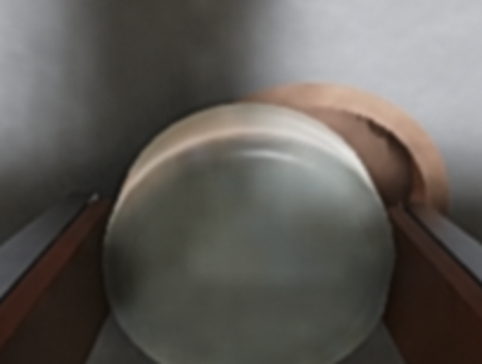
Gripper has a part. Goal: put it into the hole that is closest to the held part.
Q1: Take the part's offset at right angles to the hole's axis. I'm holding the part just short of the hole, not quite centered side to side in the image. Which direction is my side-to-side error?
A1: Leftward.
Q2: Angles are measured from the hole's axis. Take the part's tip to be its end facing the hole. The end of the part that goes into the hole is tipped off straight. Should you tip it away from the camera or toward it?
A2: toward
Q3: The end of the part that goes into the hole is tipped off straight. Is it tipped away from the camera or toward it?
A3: away
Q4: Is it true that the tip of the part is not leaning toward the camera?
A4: Yes
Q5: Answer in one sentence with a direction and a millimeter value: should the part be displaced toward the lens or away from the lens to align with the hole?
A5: It should be displaced 3.4 mm away from the lens.
